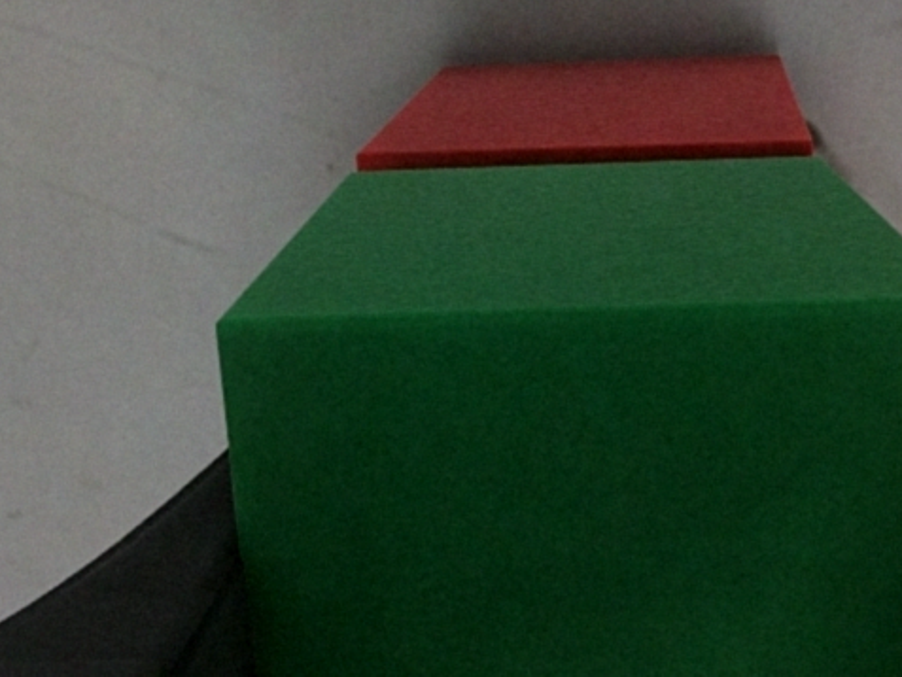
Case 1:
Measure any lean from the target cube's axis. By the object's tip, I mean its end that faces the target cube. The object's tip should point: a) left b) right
b

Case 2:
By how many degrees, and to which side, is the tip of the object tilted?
4° to the left

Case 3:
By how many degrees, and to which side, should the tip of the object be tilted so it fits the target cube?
4° to the right

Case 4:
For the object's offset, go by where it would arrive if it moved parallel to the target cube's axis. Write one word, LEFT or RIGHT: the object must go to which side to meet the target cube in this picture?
LEFT

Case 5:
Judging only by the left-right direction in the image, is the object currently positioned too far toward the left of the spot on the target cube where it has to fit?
No

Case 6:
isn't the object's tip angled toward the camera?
no

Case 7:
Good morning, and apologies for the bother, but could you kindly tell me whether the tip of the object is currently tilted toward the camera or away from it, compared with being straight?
Away
